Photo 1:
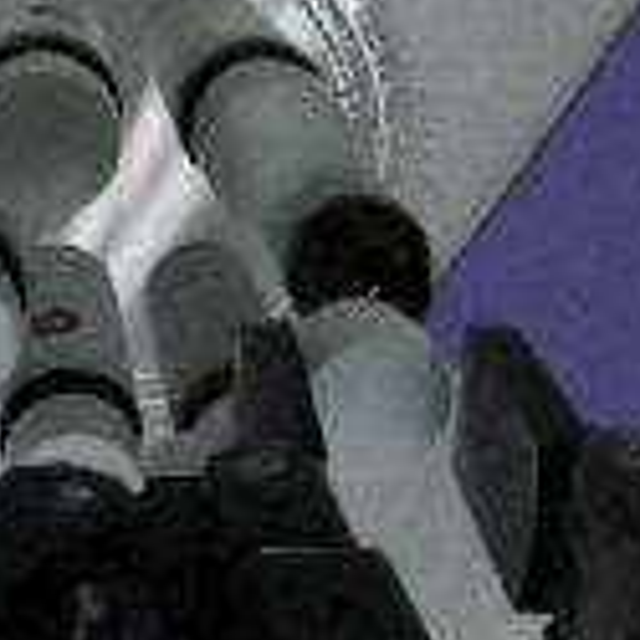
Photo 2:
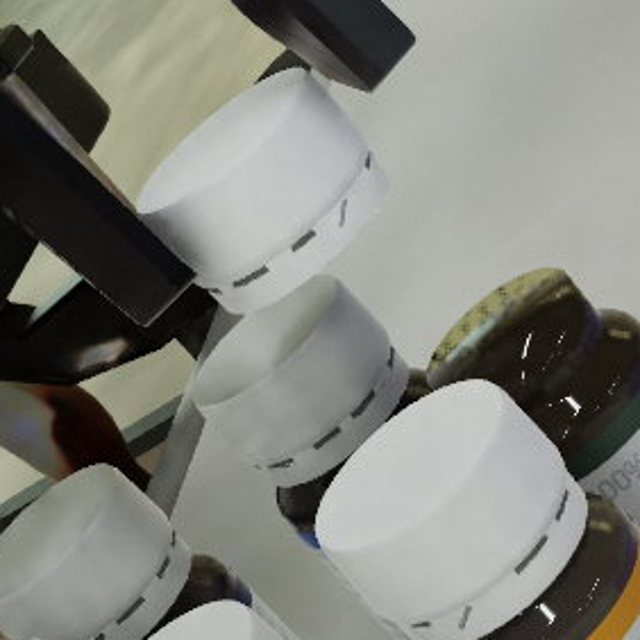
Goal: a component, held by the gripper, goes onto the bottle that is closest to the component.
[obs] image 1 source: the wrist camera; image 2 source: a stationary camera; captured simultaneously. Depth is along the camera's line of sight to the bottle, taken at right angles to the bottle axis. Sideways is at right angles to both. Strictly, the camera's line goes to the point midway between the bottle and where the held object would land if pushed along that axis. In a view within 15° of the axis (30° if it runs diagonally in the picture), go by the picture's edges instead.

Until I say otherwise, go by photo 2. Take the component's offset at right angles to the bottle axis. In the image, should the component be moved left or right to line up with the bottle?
Right

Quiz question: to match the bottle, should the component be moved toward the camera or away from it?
Away from it

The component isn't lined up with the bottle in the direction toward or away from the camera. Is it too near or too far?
Too near
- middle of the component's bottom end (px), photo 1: [350, 367]
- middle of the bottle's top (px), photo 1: [376, 296]
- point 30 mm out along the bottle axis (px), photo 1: [433, 384]
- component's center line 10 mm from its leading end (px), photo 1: [368, 399]
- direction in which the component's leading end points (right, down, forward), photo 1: [-0.06, -0.30, 0.95]
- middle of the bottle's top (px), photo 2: [496, 328]
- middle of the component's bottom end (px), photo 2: [307, 242]
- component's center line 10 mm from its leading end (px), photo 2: [242, 165]
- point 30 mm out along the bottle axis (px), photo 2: [313, 107]
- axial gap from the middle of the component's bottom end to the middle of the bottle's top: 20.7 mm
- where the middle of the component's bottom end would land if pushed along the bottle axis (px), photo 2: [436, 391]
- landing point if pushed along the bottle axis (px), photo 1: [318, 307]
